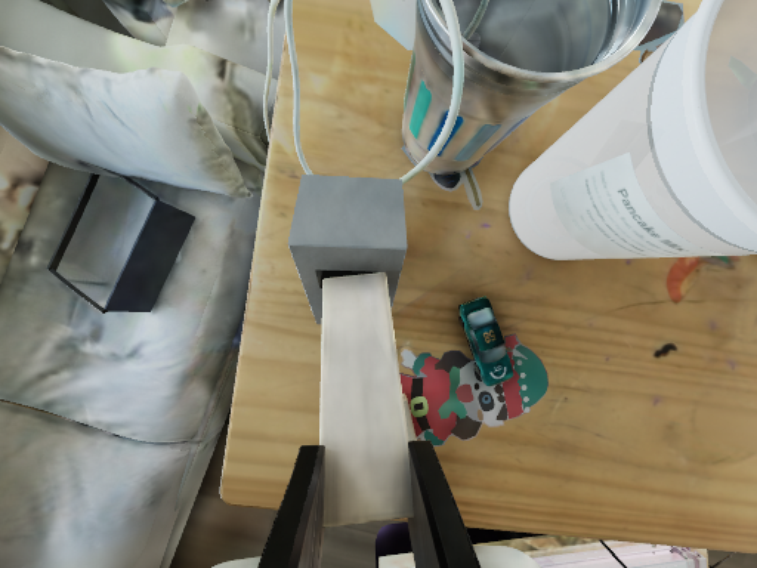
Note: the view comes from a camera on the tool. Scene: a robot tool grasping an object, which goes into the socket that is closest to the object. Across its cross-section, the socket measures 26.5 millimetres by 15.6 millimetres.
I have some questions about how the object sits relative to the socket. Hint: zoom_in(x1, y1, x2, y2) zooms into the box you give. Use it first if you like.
zoom_in(120, 148, 540, 568)
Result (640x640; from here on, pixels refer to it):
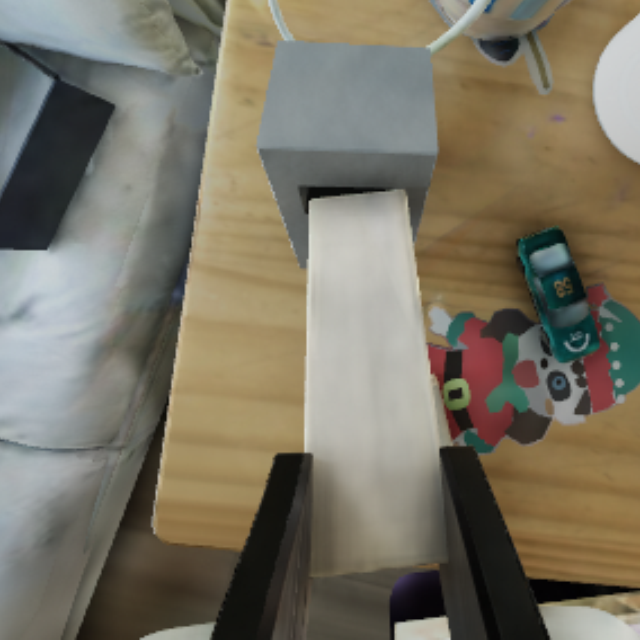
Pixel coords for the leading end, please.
(360, 207)
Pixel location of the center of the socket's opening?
(347, 201)
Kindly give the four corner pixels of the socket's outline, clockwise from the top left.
(297, 185), (395, 188), (392, 215), (304, 213)
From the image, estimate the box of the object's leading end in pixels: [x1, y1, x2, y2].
[309, 187, 406, 226]
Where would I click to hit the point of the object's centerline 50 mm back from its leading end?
(372, 404)
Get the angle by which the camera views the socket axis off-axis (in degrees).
59 degrees
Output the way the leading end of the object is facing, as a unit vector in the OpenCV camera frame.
[-0.09, -0.83, 0.55]
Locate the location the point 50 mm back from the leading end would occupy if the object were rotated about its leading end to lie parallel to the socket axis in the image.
(352, 406)
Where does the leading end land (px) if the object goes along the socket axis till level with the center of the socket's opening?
(361, 196)
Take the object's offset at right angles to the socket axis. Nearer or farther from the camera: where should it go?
farther
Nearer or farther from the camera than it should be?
nearer
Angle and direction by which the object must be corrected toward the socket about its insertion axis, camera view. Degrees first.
6° clockwise
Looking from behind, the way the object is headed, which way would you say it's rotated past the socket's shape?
Counterclockwise.
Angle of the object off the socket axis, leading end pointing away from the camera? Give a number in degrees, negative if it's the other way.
4
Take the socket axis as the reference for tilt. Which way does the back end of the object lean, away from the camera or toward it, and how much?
Toward the camera, 4 degrees.
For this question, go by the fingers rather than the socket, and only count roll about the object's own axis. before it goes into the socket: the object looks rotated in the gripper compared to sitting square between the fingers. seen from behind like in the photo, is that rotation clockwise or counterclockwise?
counterclockwise
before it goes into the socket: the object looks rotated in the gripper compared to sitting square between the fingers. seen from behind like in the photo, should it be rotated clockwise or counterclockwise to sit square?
clockwise
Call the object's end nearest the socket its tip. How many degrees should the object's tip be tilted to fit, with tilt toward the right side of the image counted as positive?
5°
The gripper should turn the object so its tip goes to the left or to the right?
So the tip goes to the right.
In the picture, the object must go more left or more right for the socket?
More left
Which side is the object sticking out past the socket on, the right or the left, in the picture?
right
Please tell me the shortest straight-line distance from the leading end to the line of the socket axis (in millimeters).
4.8 mm
